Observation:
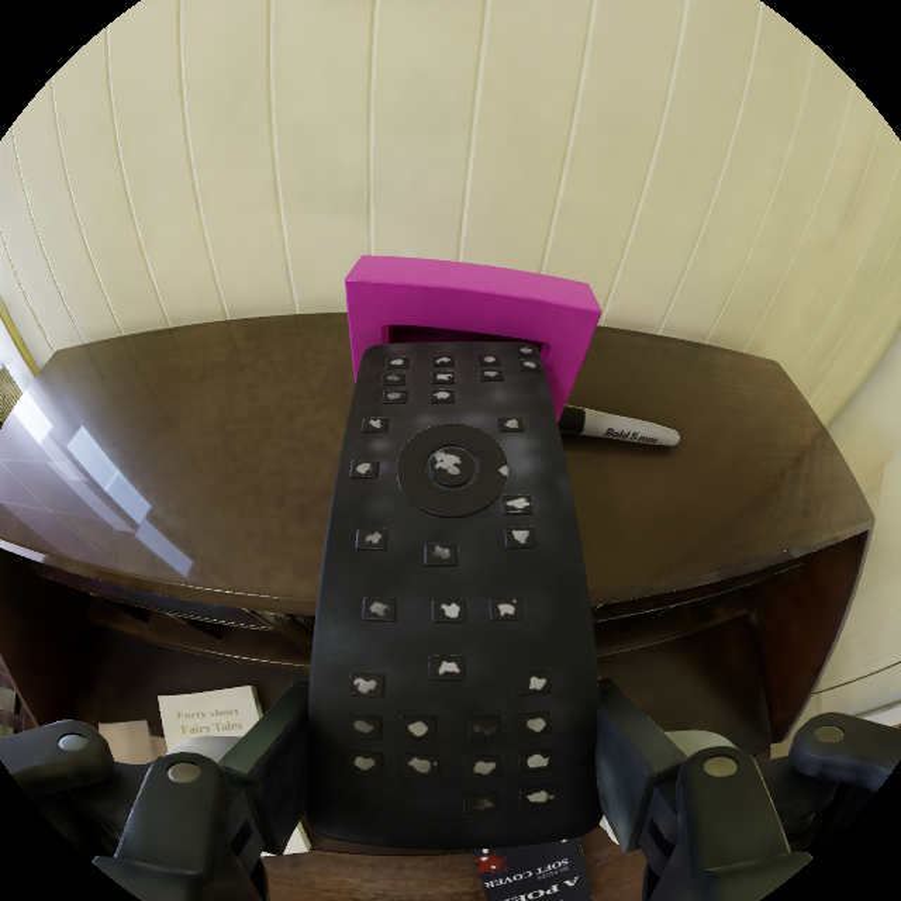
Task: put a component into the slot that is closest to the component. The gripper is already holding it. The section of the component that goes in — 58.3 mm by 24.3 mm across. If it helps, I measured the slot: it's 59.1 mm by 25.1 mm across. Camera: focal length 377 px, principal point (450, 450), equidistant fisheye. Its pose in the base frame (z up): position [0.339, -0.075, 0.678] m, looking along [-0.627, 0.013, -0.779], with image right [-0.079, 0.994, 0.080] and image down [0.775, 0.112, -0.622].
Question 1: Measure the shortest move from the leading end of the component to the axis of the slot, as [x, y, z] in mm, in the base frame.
[0.0, 4.1, -0.6]

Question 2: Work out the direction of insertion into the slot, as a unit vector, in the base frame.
[-1.00, 0.00, 0.00]

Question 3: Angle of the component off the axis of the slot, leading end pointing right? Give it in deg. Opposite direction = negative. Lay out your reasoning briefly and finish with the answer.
Leading end at (451, 365)
50 mm back along its center line: (452, 492)
If it were straight, that would be at (436, 485)
The difference has a component of 16.7 px right
At about 3.81 px/mm, that's 16.7 / 3.81 = 4.4 mm
Its back end leans asin(4.4 / 50) = 5° that way, so its leading end points left
=> -5

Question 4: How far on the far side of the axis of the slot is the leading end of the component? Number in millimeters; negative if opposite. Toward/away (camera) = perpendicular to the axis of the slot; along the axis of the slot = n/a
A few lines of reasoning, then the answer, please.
Leading end at (451, 365), slot at (463, 360)
Gap along the axis ≈ 4.7 mm
Pushed straight in, it lands at (452, 357)
Its miss has a component of 1.5 px closer to the camera
Scale that way ≈ 2.21 px/mm
Offset = 1.5 / 2.21 = 0.7 mm
=> -0.7

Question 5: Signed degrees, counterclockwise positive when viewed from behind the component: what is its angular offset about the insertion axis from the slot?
+5

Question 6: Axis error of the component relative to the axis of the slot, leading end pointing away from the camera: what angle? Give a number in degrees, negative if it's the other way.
-3

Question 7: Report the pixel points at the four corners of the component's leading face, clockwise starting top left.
(369, 342), (532, 341), (523, 387), (379, 389)

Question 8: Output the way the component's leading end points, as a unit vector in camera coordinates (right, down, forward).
[-0.01, -0.81, 0.58]

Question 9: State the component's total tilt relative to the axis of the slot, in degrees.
6 degrees
